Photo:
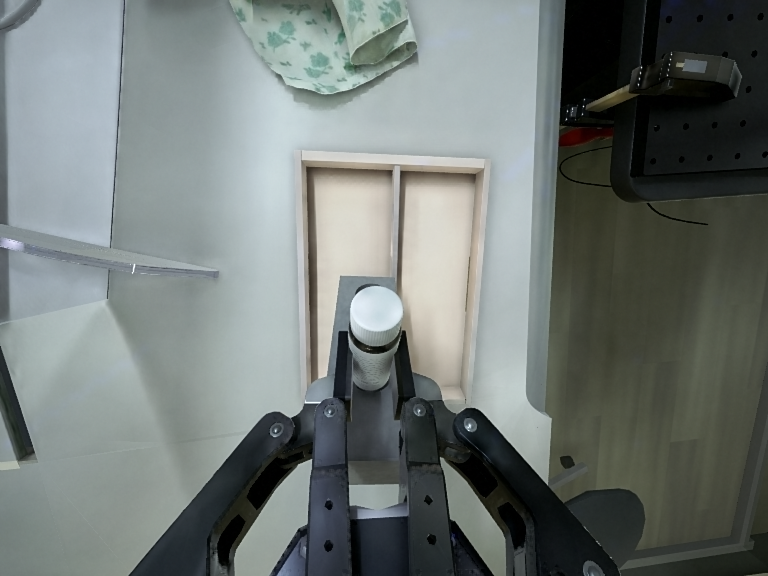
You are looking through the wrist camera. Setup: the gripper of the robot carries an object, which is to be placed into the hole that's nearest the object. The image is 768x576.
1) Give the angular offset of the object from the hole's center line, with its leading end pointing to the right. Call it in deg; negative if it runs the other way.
-1
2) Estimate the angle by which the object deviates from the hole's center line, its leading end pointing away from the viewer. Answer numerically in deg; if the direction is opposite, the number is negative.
13
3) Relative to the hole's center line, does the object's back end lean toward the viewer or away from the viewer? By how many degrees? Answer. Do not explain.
13° toward
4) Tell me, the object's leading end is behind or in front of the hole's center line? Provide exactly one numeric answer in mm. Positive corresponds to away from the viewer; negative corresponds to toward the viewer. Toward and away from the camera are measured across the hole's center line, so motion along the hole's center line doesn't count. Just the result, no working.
-2
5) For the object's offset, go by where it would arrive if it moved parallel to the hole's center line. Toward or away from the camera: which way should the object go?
Away from the camera
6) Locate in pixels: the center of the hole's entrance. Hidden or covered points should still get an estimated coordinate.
[371, 372]
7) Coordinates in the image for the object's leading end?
[370, 372]
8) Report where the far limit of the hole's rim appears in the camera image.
[372, 354]
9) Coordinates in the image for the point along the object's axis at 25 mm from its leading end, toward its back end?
[371, 357]
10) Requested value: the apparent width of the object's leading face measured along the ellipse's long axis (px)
38
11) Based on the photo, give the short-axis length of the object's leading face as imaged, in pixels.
37
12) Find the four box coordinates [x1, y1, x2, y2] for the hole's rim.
[350, 354, 392, 392]
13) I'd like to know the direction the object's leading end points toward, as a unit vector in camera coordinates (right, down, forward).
[-0.07, 0.57, 0.82]
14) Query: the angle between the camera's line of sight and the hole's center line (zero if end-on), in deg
31
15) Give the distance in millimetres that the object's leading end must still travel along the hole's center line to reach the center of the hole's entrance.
4 mm
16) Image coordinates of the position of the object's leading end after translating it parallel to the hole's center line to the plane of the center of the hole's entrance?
[370, 375]
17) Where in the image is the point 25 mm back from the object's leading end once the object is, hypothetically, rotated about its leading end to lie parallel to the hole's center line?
[371, 347]
